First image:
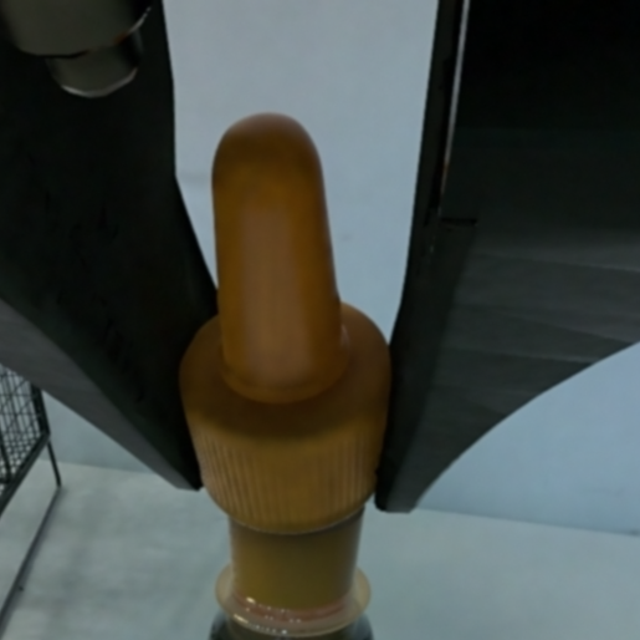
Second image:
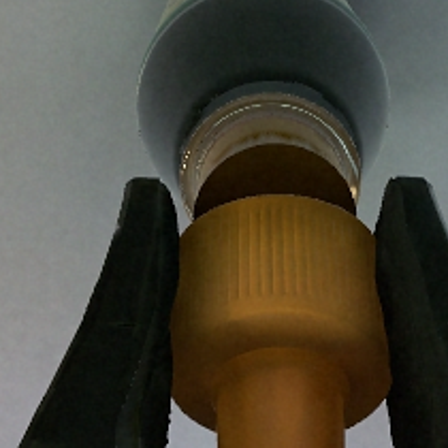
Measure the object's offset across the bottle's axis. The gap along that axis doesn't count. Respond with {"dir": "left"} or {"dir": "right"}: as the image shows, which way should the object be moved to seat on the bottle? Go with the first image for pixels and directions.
{"dir": "right"}
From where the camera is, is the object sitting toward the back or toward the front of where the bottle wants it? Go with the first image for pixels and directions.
front
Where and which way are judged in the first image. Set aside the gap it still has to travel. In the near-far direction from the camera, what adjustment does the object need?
Move it farther from the camera.
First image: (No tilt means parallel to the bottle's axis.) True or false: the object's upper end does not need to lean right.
false
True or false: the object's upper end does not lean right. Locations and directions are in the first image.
true
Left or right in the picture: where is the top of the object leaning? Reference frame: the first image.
Left
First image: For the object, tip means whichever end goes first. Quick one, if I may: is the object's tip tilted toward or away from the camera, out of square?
Away
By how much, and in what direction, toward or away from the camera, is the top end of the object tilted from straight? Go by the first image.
25° toward the camera
